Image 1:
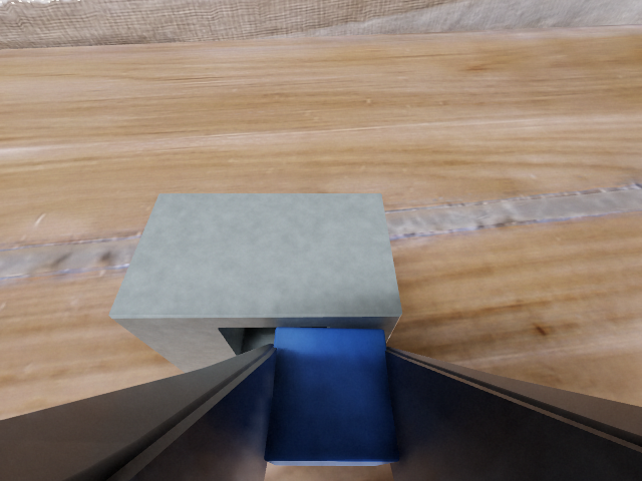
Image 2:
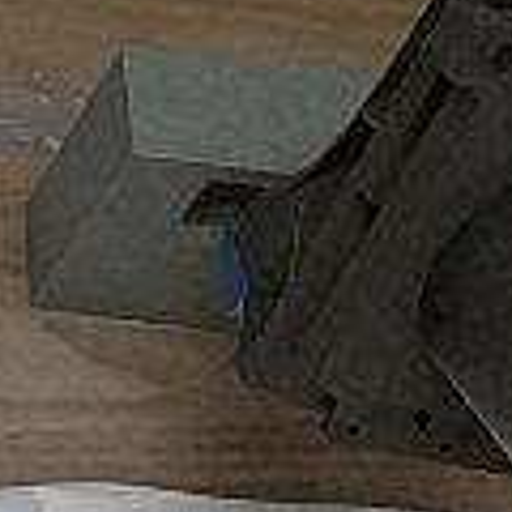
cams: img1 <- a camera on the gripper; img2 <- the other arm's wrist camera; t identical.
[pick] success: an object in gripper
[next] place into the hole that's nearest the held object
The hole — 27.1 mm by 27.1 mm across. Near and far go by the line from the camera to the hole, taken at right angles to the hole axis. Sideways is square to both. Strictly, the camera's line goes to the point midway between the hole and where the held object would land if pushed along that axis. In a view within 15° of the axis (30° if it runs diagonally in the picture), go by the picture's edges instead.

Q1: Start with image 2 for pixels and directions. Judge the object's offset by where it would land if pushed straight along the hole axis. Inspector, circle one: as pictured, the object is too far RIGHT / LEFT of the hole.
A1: Right

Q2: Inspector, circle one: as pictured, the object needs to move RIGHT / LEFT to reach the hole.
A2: Left

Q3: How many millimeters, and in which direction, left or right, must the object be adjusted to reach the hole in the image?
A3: 12.4 mm, left

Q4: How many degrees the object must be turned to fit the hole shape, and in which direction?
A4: 2° counterclockwise

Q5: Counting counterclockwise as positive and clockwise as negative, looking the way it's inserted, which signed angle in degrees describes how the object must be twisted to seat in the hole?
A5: 2°
